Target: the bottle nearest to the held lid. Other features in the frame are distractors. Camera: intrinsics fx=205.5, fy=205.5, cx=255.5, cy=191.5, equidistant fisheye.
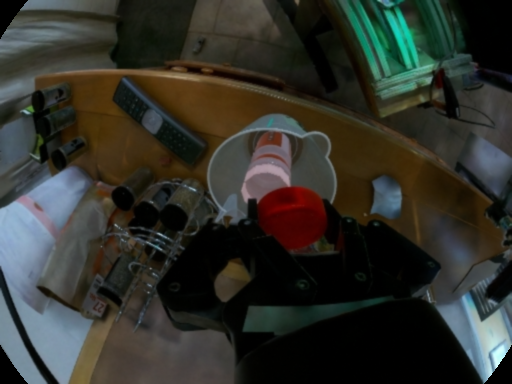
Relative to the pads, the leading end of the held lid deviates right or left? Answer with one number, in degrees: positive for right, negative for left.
+2
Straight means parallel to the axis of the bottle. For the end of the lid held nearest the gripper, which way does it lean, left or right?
right
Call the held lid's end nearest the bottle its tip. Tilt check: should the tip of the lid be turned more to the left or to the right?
right
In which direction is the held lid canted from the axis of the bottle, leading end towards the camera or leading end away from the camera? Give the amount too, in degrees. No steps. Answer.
9 degrees towards
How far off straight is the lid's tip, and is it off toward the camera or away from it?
9°, toward the camera
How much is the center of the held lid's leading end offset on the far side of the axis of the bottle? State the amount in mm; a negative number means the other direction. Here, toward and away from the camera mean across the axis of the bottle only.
-9.0
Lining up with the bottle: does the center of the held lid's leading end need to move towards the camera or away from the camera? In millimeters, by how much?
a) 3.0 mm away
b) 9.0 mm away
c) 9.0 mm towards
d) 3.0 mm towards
b
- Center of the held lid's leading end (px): (289, 211)
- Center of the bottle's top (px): (265, 193)
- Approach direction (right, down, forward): [0.13, -0.56, 0.82]
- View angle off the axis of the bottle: 35 degrees
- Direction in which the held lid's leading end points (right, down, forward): [0.01, -0.68, 0.73]
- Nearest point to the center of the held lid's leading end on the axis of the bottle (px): (261, 218)
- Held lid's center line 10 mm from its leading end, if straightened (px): (289, 220)
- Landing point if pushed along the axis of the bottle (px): (289, 187)
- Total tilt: 11 degrees
